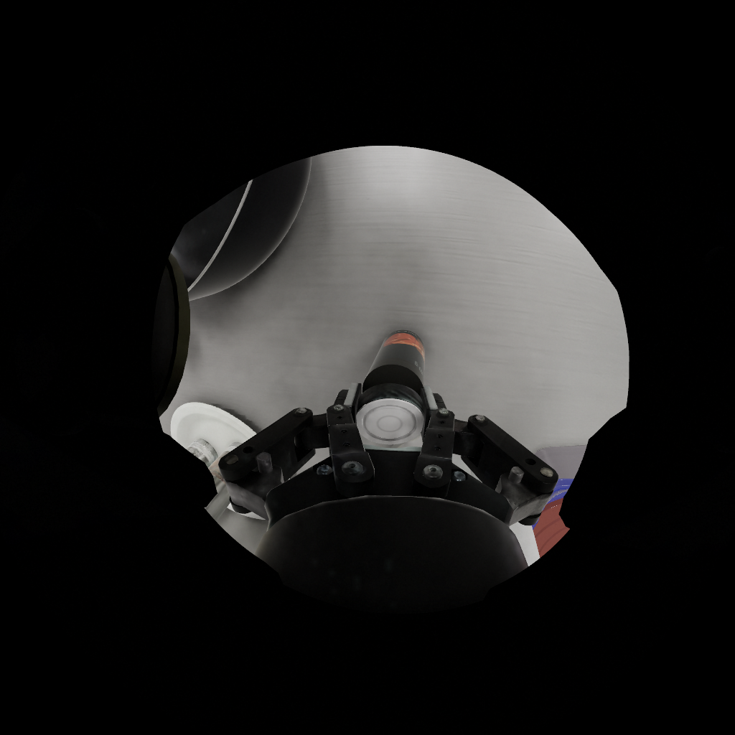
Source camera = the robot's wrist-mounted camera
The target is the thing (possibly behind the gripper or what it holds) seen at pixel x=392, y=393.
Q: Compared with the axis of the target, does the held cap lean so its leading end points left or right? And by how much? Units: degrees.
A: Left, 9.2°
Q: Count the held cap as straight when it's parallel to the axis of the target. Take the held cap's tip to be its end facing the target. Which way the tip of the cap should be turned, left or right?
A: It should be turned to the right.
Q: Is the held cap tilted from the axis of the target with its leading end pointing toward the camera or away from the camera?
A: Toward
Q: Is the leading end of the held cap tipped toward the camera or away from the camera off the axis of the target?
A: Toward
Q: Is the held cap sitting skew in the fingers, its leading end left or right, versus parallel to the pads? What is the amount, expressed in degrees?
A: Left, 0.3°
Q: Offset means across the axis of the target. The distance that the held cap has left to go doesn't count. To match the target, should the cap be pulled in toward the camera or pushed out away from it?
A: Pulled in
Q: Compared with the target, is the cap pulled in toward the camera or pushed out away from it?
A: Pushed out
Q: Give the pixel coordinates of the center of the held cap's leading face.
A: (389, 408)
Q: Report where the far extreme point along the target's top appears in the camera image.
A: (386, 419)
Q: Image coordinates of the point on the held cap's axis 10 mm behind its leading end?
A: (389, 420)
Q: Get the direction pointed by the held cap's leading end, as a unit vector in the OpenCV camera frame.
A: [0.07, -0.62, 0.78]
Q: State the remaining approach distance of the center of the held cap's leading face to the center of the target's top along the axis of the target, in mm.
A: 12.2 mm
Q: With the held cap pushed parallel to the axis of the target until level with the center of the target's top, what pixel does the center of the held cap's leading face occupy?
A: (392, 398)
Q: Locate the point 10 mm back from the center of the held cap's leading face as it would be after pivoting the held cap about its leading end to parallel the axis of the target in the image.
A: (387, 416)
